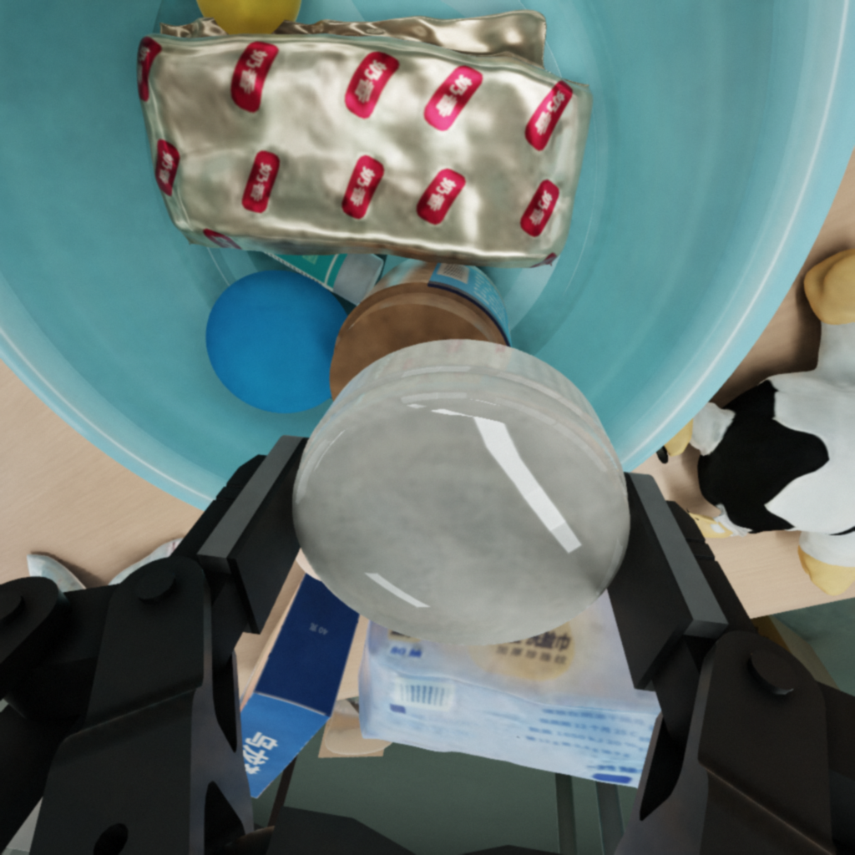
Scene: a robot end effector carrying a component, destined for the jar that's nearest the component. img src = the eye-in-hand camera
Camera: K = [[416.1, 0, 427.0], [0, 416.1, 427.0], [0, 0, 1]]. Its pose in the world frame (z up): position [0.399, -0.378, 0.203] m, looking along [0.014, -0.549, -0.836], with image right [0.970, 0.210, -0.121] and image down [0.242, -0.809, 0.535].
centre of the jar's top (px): [416, 393]
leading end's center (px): [458, 476]
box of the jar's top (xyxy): [329, 303, 507, 464]
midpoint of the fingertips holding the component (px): [457, 481]
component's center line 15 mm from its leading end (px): [454, 517]
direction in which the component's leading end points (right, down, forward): [0.12, -0.50, 0.86]
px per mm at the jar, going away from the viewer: 2.5
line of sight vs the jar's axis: 29.1°
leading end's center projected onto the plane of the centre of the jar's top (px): [466, 390]
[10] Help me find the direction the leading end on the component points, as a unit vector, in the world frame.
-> [0.00, -0.05, -1.00]
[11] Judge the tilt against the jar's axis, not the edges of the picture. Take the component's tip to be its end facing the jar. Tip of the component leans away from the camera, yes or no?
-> Yes
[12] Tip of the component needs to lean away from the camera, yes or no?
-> No
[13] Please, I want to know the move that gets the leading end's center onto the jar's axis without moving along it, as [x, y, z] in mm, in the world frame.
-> [-16.3, -5.8, 0.0]
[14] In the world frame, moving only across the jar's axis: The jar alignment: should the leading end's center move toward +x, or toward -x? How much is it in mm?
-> 16.3 mm -x
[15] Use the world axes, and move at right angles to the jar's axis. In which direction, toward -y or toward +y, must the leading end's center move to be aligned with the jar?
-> -y
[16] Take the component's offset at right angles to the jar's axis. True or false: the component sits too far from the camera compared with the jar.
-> False
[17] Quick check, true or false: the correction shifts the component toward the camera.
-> False
